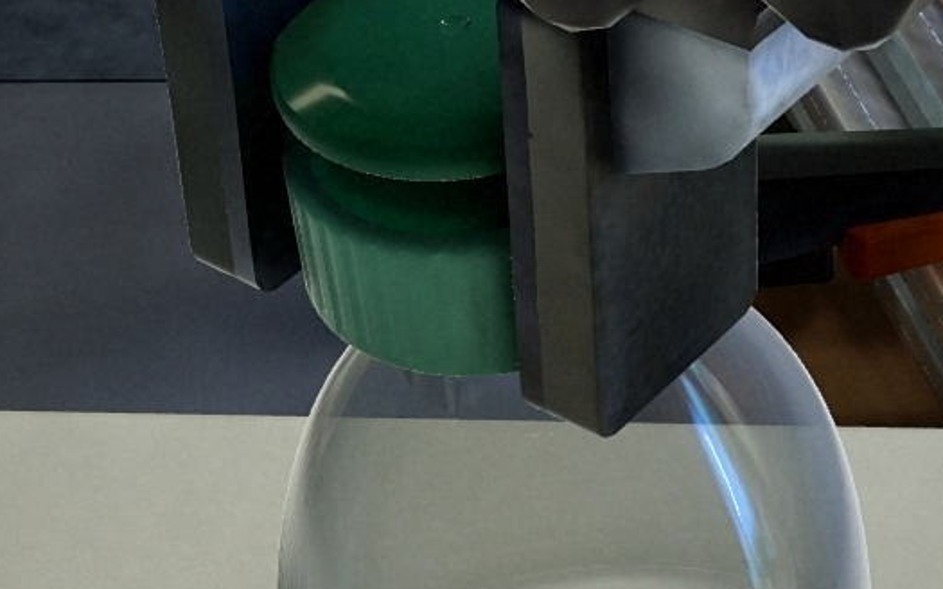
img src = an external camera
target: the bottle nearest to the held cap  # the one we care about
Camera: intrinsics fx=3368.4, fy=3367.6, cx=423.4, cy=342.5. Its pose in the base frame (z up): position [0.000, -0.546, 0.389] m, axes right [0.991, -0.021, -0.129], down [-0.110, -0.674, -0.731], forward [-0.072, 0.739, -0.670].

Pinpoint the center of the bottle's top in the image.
(534, 328)
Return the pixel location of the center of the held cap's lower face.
(491, 247)
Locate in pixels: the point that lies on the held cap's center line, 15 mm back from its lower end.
(467, 98)
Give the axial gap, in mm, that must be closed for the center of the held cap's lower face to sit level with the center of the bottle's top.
14.5 mm
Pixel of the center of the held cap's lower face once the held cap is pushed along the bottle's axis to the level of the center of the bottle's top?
(512, 380)
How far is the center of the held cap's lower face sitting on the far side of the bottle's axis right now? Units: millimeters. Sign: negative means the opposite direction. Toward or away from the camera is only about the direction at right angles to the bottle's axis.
-5.8
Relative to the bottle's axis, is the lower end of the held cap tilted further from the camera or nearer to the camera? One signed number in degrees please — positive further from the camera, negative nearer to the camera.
0
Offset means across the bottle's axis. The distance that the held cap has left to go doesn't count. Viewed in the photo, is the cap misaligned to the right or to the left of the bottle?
Left
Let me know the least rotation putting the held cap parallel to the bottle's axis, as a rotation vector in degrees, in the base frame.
[0, 0, 0]
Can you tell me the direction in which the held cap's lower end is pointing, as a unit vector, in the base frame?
[0.01, 0.01, -1.00]
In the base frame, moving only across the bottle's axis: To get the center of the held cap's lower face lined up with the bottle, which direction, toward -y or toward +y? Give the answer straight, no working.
+y
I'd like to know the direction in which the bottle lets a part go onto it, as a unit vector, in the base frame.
[0.00, 0.00, -1.00]
